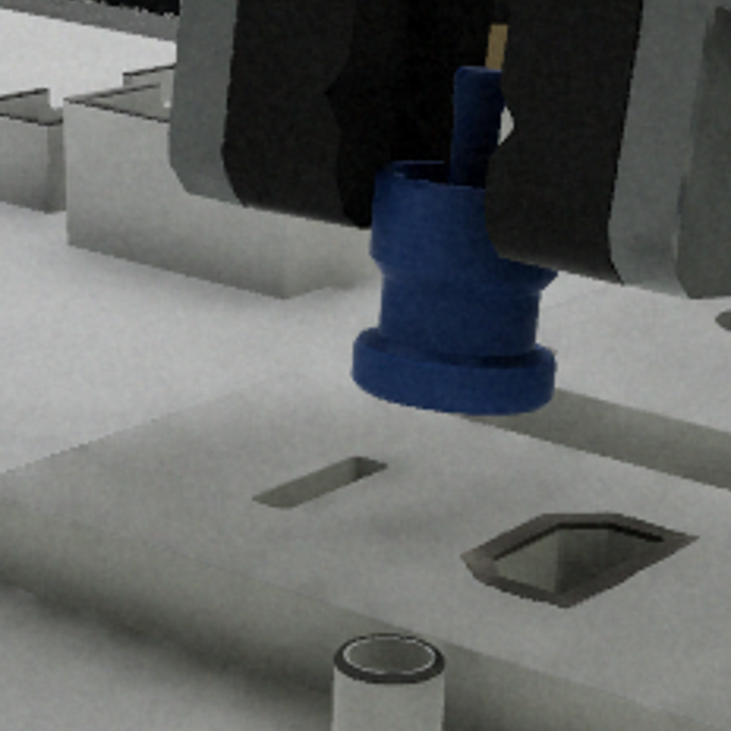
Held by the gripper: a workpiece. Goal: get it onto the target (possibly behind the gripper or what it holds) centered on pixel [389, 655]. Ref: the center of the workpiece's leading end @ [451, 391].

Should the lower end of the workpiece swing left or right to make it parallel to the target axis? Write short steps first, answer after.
Lower end at [451, 391]
20 mm back along its center line: [479, 103]
If it were straight, that would be at [463, 106]
The difference has a component of 15.9 px right
At about 14.71 px/mm, that's 15.9 / 14.71 = 1.1 mm
Its upper end leans asin(1.1 / 20) = 3° that way, so its lower end points left
So: right
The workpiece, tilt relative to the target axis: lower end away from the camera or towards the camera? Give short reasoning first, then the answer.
If it were straight, the workpiece would be seen about 72° from end-on
It's seen about 78° from end-on
Its upper end leans 78 - 72 = 6° away from the camera, so its lower end points towards the camera
So: towards
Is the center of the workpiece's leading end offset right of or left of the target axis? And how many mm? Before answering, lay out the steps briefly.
Lower end at [451, 391], target at [389, 655]
Gap along the axis ≈ 20.2 mm
Pushed straight on, it lands at [440, 650]
Its miss has a component of 50.7 px right
Scale that way ≈ 13.34 px/mm
Offset = 50.7 / 13.34 = 3.8 mm
So: 3.8 mm right
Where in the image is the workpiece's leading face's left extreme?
[350, 381]
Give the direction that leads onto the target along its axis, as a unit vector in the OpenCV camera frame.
[-0.06, 0.88, 0.46]
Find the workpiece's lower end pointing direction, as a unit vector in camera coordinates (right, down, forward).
[-0.11, 0.92, 0.37]
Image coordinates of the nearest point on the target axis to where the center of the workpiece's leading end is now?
[398, 394]
